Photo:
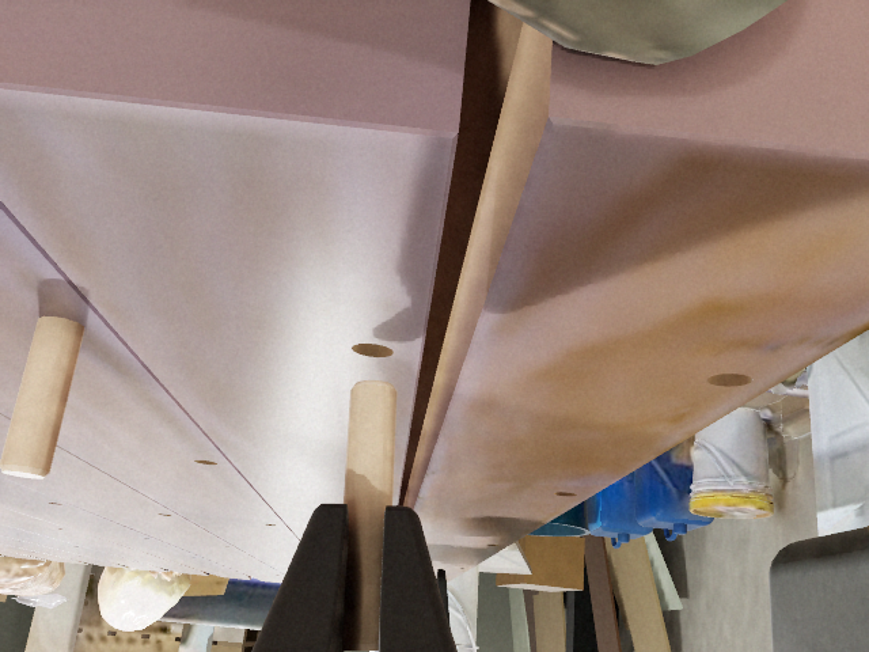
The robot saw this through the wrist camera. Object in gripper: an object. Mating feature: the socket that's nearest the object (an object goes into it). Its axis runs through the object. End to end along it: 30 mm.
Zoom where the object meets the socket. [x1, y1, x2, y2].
[120, 200, 510, 590]
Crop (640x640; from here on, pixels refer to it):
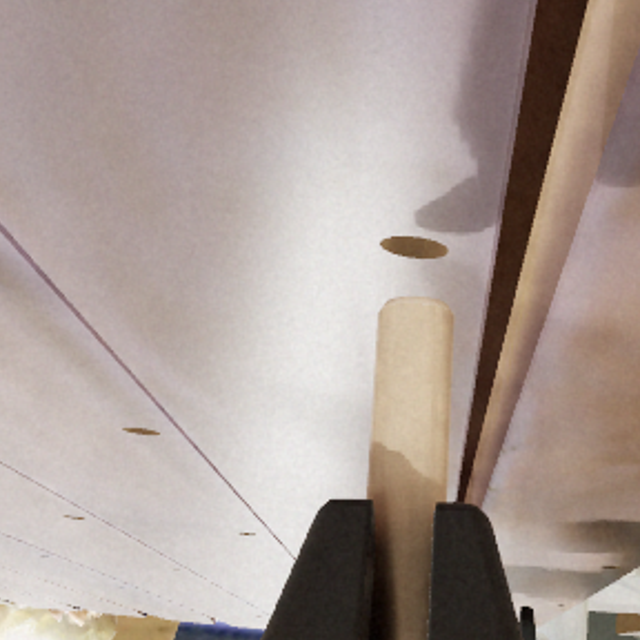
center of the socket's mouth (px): [414, 247]
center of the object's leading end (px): [416, 305]
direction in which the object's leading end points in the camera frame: [0.02, -0.93, 0.36]
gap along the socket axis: 5.4 mm
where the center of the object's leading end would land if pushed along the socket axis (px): [424, 236]
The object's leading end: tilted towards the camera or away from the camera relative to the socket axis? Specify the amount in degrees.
1° away
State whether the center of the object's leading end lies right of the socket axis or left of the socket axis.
right
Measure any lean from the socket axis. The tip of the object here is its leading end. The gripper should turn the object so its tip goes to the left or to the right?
So the tip goes to the right.
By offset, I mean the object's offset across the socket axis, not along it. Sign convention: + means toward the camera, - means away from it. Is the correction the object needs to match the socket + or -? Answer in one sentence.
The correction is -.
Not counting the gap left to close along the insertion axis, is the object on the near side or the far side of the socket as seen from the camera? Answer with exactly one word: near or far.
near
